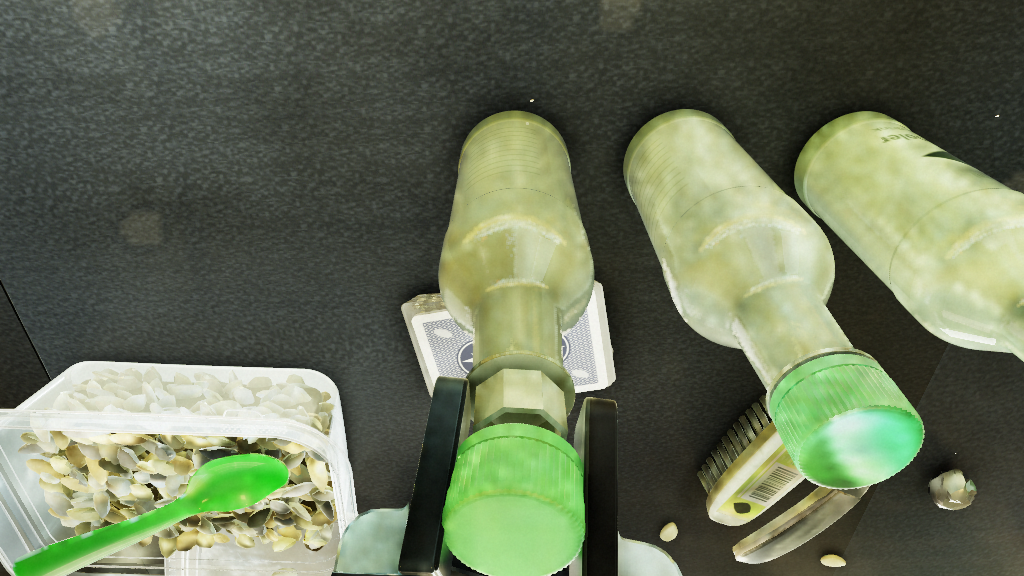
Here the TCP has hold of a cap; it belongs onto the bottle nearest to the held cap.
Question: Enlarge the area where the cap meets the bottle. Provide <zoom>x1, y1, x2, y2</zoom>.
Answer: <zoom>420, 316, 680, 576</zoom>
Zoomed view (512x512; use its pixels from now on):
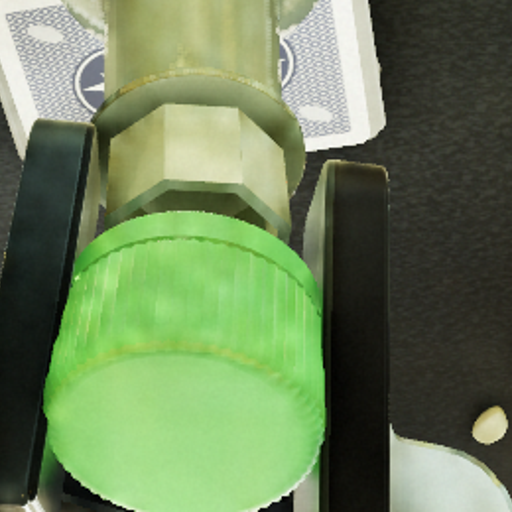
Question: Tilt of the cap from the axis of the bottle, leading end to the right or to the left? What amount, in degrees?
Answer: Right, 5°
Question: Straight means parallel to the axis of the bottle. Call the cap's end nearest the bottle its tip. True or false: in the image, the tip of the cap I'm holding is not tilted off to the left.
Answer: True
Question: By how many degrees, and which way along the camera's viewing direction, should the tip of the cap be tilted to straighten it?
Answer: 2° toward the camera
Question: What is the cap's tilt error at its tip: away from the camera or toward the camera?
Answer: The tip is off by 2° away from the camera.
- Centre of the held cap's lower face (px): (193, 306)
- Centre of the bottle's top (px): (194, 249)
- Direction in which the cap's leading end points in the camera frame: [0.08, -0.51, 0.86]
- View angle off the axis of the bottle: 47°
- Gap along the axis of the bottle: 8 mm
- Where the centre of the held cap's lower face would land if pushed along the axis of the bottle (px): (192, 248)
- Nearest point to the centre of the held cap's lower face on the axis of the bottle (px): (195, 307)
